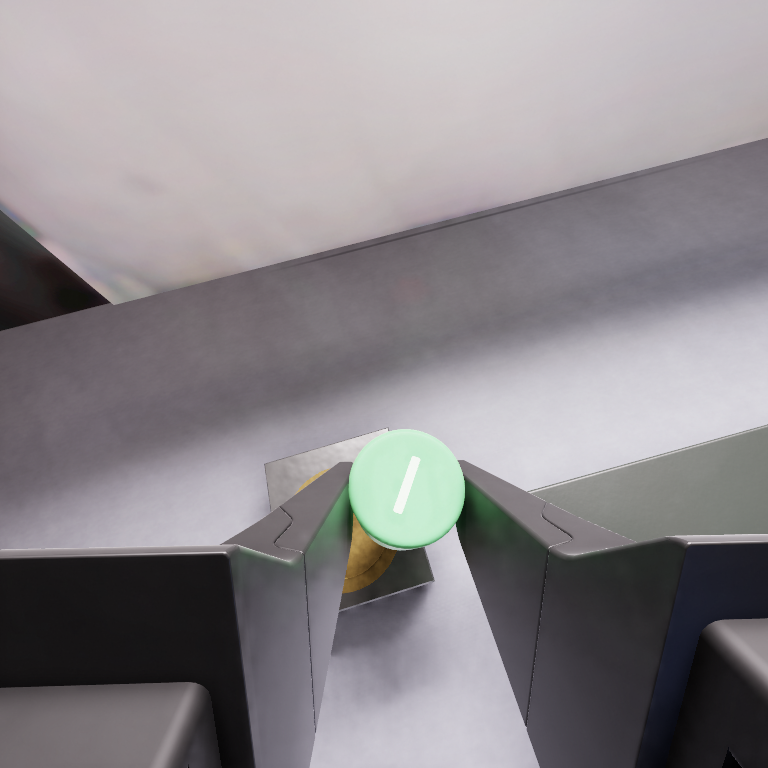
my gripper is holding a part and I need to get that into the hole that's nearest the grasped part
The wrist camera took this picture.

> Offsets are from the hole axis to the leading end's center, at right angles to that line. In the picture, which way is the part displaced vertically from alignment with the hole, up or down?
Up

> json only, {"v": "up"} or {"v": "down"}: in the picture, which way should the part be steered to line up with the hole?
{"v": "down"}
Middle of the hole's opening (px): (341, 525)
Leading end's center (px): (400, 500)
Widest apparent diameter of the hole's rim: 103 px
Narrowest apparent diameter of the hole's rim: 94 px
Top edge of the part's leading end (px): (399, 454)
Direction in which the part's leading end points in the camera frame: [-0.02, 0.42, 0.91]
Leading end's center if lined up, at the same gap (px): (332, 520)
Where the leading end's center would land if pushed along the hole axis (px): (402, 507)
